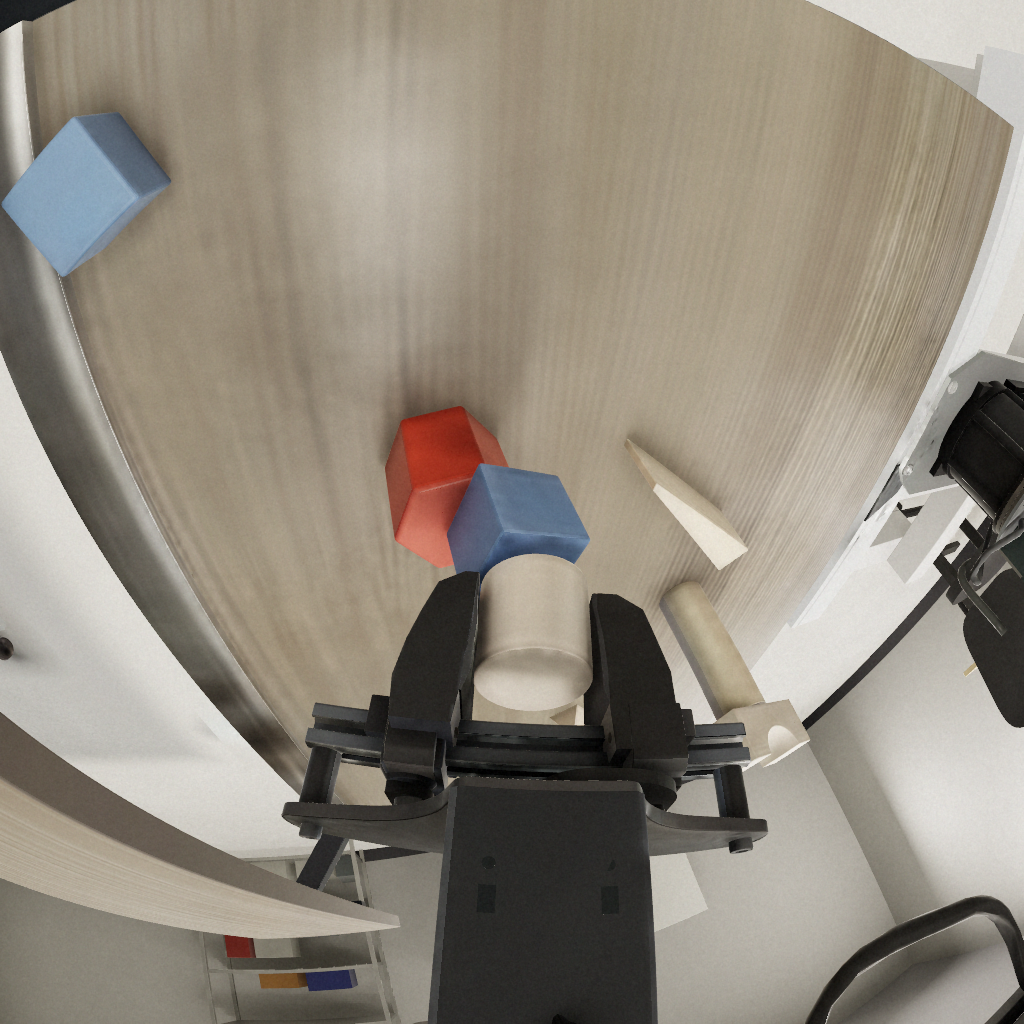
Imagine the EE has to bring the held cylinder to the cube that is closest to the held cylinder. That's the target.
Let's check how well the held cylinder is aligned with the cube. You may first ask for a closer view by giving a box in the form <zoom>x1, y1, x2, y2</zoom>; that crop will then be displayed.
<zoom>430, 490, 660, 720</zoom>
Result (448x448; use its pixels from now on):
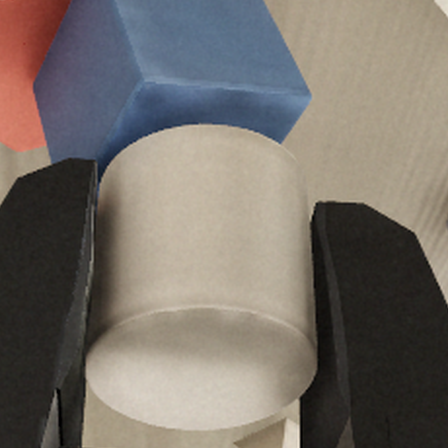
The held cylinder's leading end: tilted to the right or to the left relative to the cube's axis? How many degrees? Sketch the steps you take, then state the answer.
Leading end at (203, 196)
20 mm back along its center line: (202, 313)
If it were straight, that would be at (247, 314)
The difference has a component of 41.5 px to the left
At about 7.76 px/mm, that's 41.5 / 7.76 = 5.3 mm
Its tail end leans asin(5.3 / 20) = 15° that way, so its leading end points to the right
=> 15° right
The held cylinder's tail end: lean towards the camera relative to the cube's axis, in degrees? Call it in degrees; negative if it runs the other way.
+8
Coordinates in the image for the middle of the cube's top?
(188, 162)
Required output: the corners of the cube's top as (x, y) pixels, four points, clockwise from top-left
(143, 77), (318, 98), (225, 231), (63, 223)
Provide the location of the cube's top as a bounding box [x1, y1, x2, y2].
[63, 77, 318, 231]
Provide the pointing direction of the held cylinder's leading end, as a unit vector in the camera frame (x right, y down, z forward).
[0.03, -0.65, 0.76]
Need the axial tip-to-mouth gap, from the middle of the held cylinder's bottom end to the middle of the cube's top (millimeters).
6.6
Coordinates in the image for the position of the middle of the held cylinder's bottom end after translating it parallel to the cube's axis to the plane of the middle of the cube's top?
(190, 161)
